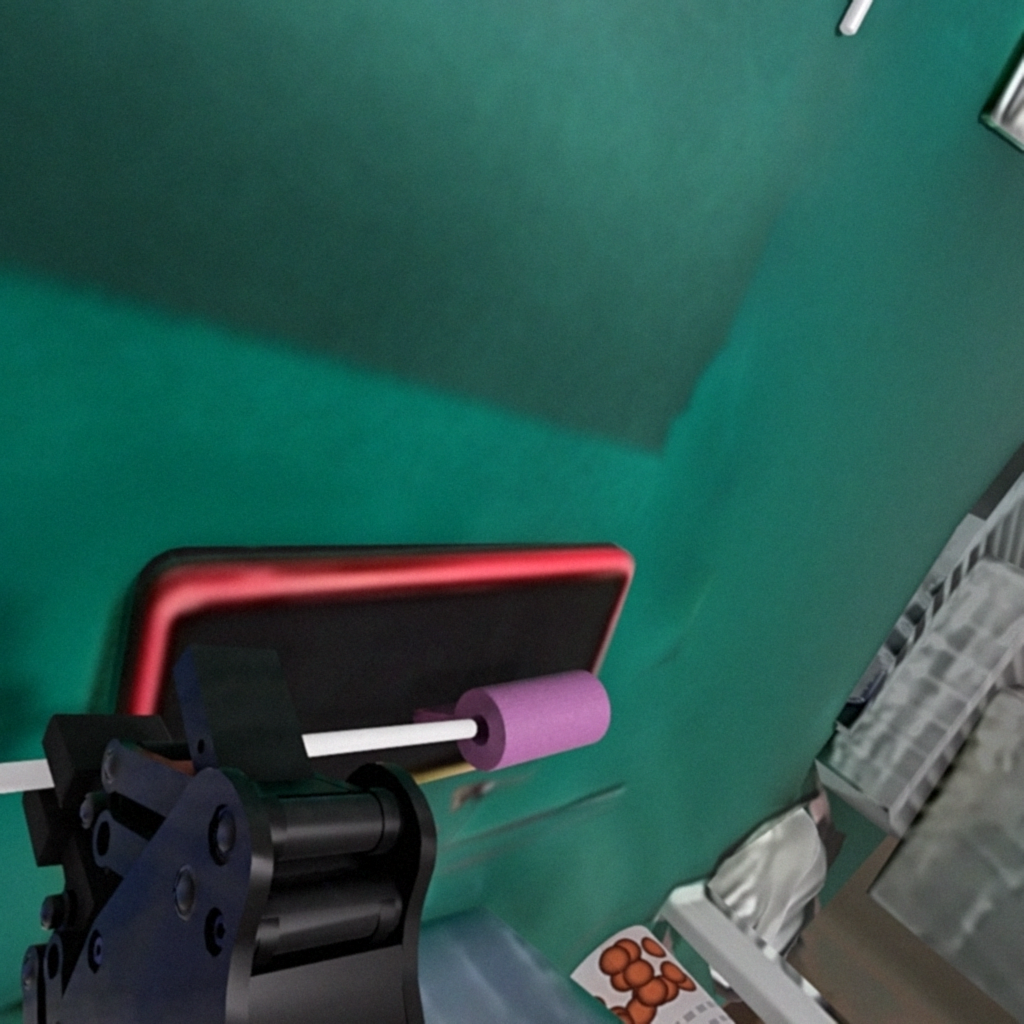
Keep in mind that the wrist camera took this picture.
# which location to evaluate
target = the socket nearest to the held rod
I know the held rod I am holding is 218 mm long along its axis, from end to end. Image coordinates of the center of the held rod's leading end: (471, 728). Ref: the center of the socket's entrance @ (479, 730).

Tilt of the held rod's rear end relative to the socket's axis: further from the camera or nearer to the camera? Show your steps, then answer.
Leading end at (471, 728)
50 mm back along its center line: (323, 743)
If it were straight, that would be at (304, 765)
The difference has a component of 18.6 px nearer to the camera
At about 2.18 px/mm, that's 18.6 / 2.18 = 8.5 mm
Its rear end leans asin(8.5 / 50) = 10° that way, so its leading end points further from the camera
Final answer: Nearer
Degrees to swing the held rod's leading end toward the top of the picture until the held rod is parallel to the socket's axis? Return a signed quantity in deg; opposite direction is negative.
4
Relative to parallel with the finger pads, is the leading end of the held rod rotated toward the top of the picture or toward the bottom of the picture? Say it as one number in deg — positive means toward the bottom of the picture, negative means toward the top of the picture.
0
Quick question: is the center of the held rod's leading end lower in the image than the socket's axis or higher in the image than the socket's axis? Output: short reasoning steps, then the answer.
Leading end at (471, 728), socket at (479, 730)
Gap along the axis ≈ 2.2 mm
Pushed straight in, it lands at (477, 726)
Its miss has a component of 3.5 px toward the top of the picture
Scale that way ≈ 3.79 px/mm
Offset = 3.5 / 3.79 = 0.9 mm
Final answer: Higher
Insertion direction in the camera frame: [0.74, 0.00, 0.68]
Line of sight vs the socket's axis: 51 degrees
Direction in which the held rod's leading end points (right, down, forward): [0.63, 0.12, 0.77]
